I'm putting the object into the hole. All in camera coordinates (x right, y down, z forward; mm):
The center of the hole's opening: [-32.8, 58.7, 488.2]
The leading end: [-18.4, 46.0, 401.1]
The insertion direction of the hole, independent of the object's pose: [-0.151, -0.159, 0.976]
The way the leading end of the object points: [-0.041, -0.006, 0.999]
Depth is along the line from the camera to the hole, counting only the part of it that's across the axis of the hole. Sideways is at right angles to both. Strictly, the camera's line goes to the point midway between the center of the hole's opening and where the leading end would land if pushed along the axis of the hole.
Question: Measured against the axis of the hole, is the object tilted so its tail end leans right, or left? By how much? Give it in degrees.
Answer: Left, 3°
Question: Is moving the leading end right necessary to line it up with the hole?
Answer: No
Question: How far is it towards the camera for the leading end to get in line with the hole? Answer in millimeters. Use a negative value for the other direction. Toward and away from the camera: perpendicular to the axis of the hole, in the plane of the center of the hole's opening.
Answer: -24.7
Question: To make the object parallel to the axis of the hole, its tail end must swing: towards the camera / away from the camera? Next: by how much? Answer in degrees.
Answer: Away, 10°
